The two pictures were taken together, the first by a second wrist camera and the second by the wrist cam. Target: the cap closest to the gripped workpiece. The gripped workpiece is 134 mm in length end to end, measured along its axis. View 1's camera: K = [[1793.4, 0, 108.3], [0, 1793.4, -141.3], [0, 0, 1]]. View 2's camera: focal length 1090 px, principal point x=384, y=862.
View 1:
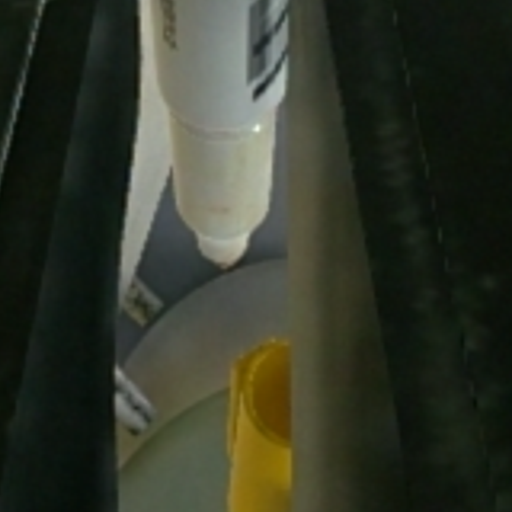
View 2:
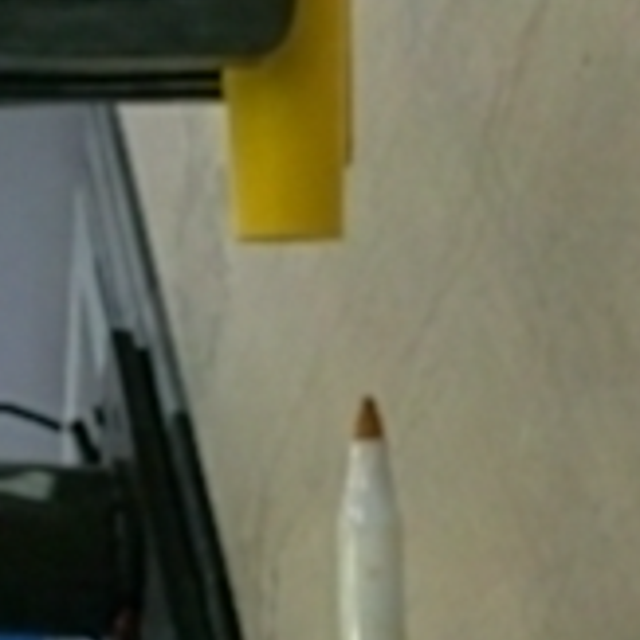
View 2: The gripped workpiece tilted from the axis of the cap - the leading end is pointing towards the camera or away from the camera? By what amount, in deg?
Towards, 2°
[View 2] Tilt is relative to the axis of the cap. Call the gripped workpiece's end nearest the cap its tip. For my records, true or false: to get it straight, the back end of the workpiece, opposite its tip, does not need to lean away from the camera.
True
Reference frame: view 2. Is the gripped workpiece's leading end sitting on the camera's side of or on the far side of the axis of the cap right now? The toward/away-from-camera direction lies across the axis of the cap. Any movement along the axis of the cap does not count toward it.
Far side
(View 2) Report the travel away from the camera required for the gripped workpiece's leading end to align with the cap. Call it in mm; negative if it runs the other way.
-6.6
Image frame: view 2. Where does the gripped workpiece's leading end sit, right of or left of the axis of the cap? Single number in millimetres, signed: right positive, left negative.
+7.7
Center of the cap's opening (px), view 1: x=299, y=392
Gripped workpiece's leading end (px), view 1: x=222, y=261
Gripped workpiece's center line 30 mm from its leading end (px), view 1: x=221, y=98
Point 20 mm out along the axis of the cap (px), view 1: x=310, y=317
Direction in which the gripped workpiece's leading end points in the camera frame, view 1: [0.05, 0.60, 0.80]
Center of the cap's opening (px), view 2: x=290, y=240
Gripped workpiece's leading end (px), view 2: x=368, y=395
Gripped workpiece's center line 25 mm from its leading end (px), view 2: x=373, y=615
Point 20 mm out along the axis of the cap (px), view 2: x=299, y=453
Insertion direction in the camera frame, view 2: [-0.01, -0.89, -0.46]
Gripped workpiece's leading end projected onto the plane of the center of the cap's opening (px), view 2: x=366, y=242
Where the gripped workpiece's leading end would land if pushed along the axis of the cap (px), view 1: x=221, y=319
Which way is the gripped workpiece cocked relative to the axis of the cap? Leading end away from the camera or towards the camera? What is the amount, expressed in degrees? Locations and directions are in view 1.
Towards, 2°
